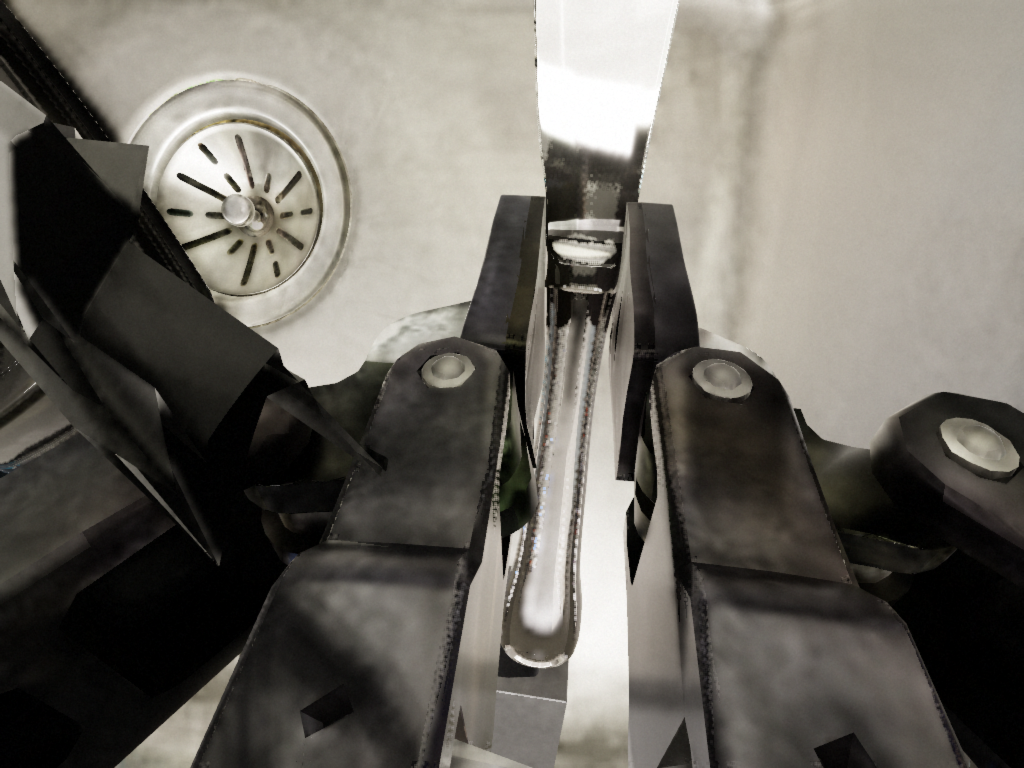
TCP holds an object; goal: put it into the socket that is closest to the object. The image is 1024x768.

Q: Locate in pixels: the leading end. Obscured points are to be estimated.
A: (535, 656)

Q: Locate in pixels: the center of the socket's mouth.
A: (502, 656)

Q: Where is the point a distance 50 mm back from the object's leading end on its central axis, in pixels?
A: (551, 528)

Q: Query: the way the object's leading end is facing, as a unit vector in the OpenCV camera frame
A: [-0.05, 0.83, 0.55]

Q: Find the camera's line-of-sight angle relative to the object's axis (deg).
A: 31°

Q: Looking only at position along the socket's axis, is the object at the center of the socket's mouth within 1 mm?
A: No

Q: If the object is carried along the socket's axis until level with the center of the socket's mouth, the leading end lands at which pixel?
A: (529, 697)

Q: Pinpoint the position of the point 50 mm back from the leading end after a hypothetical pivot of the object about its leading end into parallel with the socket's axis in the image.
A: (553, 525)

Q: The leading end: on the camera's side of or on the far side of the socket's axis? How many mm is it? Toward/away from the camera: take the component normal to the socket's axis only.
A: Camera's side, 11.4 mm

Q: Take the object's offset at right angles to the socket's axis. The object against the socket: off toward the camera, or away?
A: toward the camera

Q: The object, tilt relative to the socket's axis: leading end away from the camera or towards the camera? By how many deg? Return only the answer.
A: Away, 1°

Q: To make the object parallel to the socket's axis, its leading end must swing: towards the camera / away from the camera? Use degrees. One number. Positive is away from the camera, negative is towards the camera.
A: -1

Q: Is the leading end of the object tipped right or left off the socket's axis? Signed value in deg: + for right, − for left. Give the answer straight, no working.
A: 0
